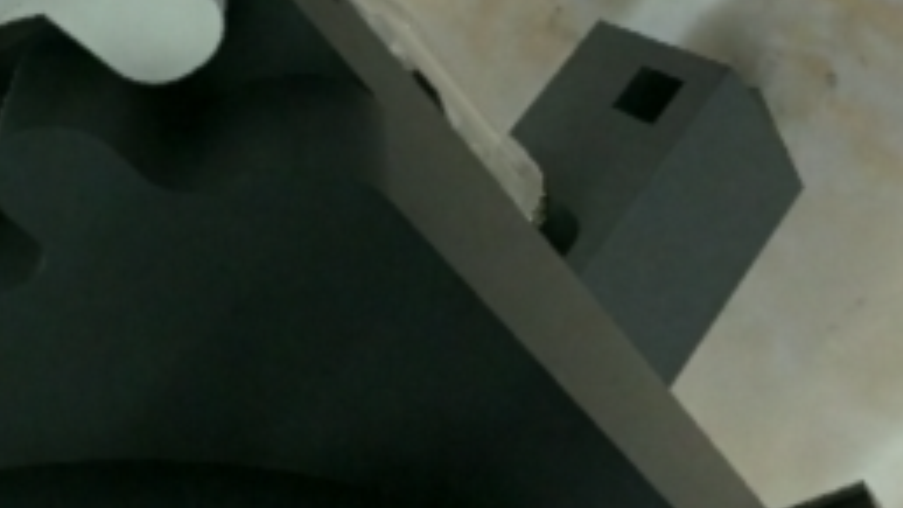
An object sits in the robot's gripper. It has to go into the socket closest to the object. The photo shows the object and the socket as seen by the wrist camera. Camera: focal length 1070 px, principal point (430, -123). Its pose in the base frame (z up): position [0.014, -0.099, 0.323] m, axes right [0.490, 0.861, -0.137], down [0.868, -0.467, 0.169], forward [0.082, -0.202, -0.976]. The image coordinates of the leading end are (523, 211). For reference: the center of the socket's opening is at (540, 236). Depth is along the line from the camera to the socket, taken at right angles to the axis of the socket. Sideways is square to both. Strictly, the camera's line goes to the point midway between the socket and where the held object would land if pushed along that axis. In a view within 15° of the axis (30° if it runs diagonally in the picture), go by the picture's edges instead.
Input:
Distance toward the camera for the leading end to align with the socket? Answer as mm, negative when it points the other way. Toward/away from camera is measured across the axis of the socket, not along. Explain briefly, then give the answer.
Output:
Leading end at (523, 211), socket at (540, 236)
Gap along the axis ≈ 6.1 mm
Pushed straight in, it lands at (538, 229)
Its miss has a component of 6.4 px away from the camera
Scale that way ≈ 4.1 px/mm
Offset = 6.4 / 4.1 = 1.6 mm
=> 1.6
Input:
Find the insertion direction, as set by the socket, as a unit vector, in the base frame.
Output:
[0.90, 0.00, -0.43]
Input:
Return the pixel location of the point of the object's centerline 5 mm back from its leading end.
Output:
(511, 196)
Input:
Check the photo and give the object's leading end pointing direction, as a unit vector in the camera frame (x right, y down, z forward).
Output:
[0.50, 0.70, 0.51]
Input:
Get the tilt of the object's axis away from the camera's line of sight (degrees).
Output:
43
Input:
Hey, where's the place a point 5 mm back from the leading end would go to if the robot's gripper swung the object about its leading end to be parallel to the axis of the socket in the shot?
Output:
(511, 196)
